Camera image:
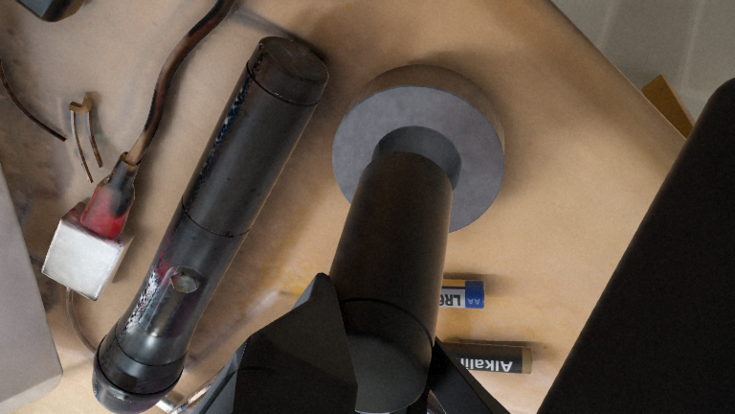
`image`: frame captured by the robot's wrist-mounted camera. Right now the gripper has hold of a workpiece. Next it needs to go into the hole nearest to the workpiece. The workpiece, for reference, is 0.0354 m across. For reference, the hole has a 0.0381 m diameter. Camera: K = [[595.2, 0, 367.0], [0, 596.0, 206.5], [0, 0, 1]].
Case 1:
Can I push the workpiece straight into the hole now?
No. Move the workpiece 2 mm to the right and 6 mm further from the camera. Then guide it straight in.
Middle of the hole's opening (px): (415, 167)
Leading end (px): (404, 192)
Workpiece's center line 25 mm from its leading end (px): (395, 232)
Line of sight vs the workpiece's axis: 34°
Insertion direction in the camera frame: [0.18, -0.54, 0.82]
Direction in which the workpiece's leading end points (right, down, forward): [0.17, -0.56, 0.81]
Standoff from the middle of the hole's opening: 31 mm
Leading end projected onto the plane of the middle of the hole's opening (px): (414, 153)
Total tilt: 1°
